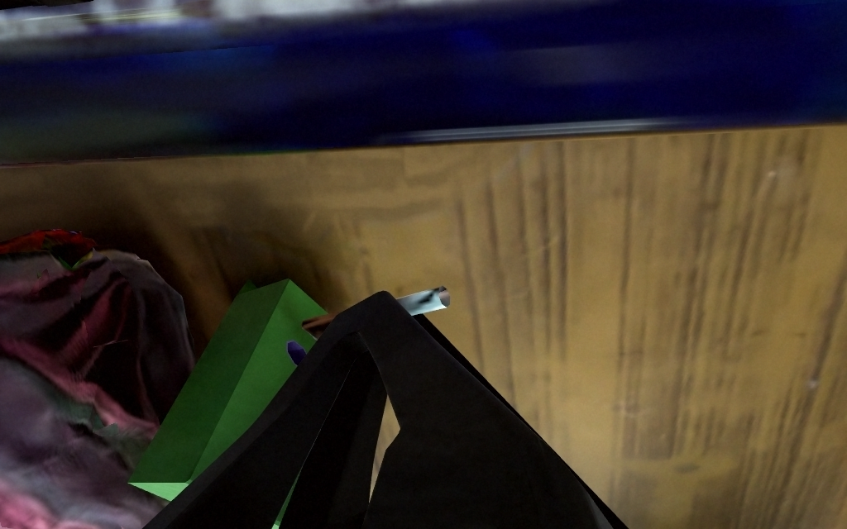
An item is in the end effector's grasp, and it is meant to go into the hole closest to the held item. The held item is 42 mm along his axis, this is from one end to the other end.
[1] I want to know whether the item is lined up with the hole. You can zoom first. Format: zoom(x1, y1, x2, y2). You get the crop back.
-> zoom(270, 270, 400, 400)
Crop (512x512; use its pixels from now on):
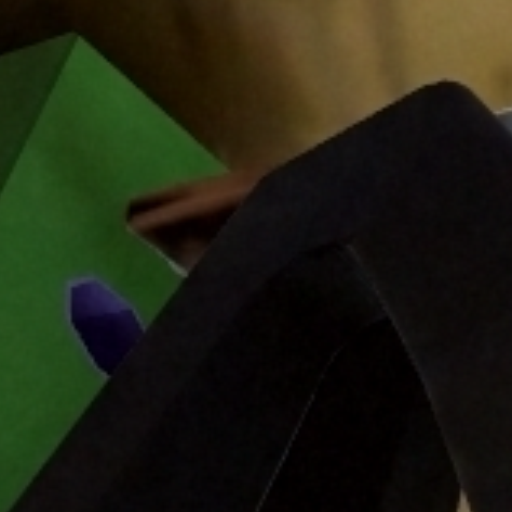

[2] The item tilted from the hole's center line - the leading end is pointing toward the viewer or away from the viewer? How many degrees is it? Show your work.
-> If it were straight, the item would be seen about 44° from end-on
It's seen about 44° from end-on
Its back end leans 44 - 44 = 0°
Answer: 0°

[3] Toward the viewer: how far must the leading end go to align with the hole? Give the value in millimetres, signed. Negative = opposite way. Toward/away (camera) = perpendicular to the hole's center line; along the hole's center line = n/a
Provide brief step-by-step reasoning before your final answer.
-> Leading end at [145, 245], hole at [114, 337]
Gap along the axis ≈ 1.7 mm
Pushed straight in, it lands at [128, 250]
Its miss has a component of 29.2 px away from the viewer
Scale that way ≈ 11.71 px/mm
Offset = 29.2 / 11.71 = 2.5 mm
Answer: 2.5

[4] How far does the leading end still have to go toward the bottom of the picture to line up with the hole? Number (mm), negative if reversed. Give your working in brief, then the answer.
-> Leading end at [145, 245], hole at [114, 337]
Gap along the axis ≈ 1.7 mm
Pushed straight in, it lands at [128, 250]
Its miss has a component of 82.2 px toward the top of the picture
Scale that way ≈ 15.5 px/mm
Offset = 82.2 / 15.5 = 5.3 mm
Answer: 5.3

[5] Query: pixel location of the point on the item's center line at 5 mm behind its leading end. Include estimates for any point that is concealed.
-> [200, 231]
